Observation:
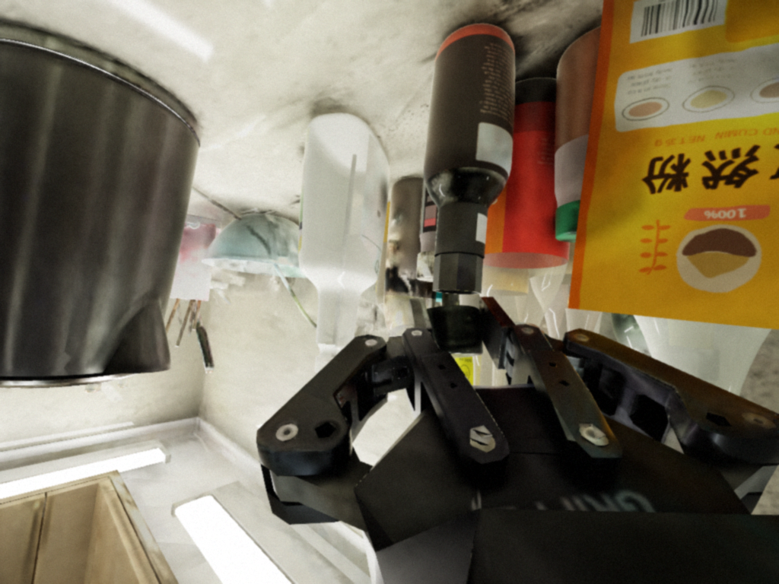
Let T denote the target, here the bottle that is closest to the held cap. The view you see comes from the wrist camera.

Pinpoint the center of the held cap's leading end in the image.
(448, 311)

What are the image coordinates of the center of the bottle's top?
(456, 292)

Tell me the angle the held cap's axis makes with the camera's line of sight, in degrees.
78.6°

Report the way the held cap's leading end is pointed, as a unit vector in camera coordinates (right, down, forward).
[-0.03, -0.96, 0.27]

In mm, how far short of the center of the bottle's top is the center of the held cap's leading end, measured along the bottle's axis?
12.5 mm

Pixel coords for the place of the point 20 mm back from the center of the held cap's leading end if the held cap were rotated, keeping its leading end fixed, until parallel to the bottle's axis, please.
(446, 347)

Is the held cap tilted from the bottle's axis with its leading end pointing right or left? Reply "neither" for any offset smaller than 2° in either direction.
left

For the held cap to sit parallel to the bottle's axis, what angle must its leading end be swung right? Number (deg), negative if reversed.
8.4

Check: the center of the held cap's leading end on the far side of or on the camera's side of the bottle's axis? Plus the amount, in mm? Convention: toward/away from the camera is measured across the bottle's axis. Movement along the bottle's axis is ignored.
Unclear from this view: somewhere between 18.0 mm to the camera's side and 9.0 mm to the far side. A closer look or another angle would help.

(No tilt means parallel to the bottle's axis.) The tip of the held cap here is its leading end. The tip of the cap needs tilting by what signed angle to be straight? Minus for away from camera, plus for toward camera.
+10.0°

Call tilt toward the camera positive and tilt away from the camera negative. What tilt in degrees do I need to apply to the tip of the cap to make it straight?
+10.0°
